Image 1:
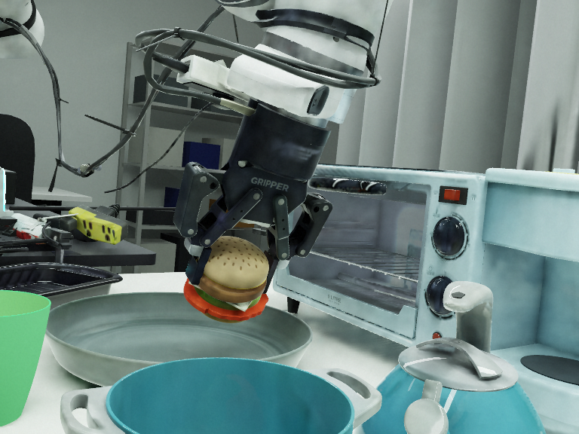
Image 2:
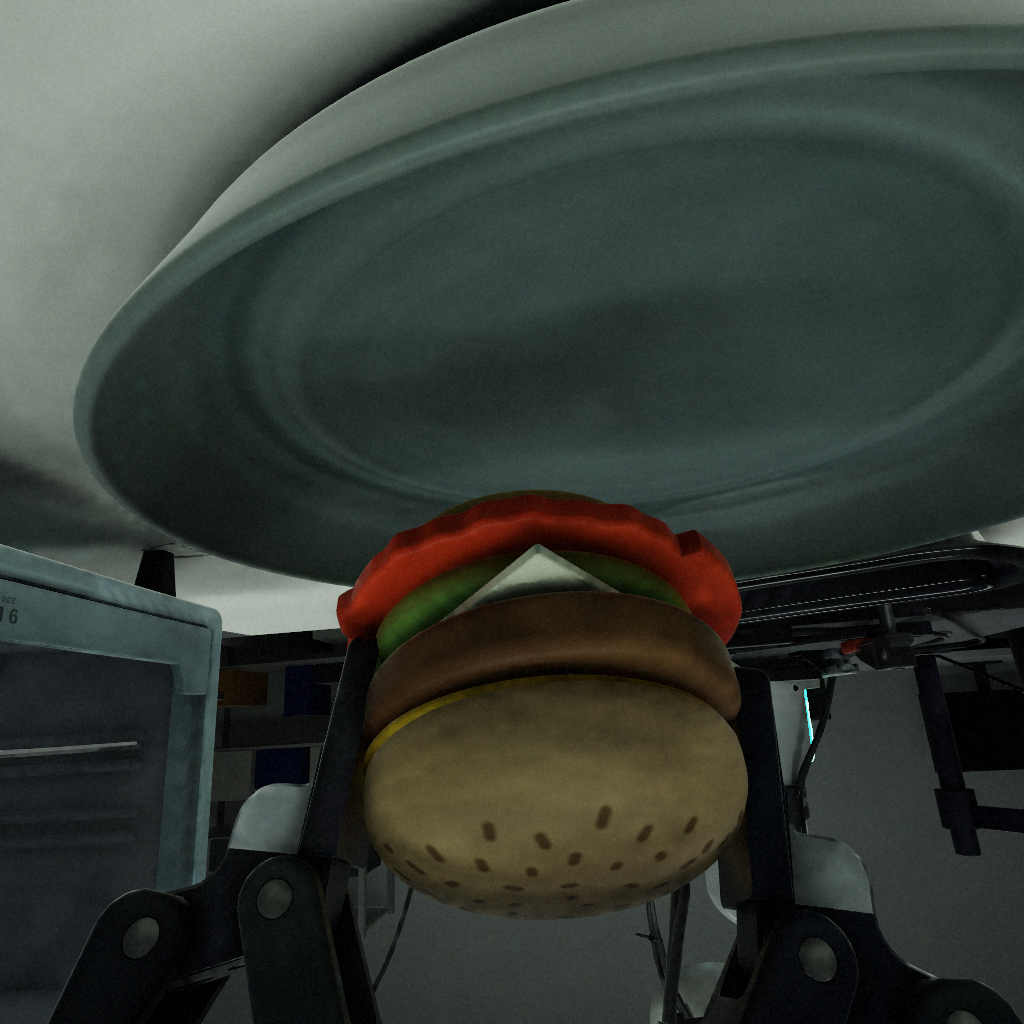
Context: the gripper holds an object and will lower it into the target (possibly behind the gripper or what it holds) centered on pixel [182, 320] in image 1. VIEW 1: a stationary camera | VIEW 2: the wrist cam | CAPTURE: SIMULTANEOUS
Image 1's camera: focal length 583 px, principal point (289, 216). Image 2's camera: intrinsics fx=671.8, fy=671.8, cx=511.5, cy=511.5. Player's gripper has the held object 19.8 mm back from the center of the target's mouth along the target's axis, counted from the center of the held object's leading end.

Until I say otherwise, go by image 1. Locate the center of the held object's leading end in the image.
(223, 303)
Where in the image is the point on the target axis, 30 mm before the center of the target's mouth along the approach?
(185, 289)
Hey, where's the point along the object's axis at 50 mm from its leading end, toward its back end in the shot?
(235, 260)
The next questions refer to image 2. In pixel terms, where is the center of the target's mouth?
(646, 508)
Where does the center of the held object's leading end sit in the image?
(525, 577)
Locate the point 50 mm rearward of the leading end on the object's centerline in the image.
(543, 807)
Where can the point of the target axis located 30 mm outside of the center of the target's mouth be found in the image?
(660, 624)
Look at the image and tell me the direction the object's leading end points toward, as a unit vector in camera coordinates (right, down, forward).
[-0.05, -0.74, 0.67]
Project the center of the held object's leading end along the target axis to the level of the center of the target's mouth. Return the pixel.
(520, 493)
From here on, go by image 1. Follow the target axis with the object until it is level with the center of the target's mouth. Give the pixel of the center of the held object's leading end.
(221, 324)
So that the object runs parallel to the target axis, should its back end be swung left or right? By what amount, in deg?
left, 8°
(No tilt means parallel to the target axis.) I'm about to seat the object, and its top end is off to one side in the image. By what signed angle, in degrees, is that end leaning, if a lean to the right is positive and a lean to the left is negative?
8°
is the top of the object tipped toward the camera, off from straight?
yes
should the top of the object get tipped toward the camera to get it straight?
no
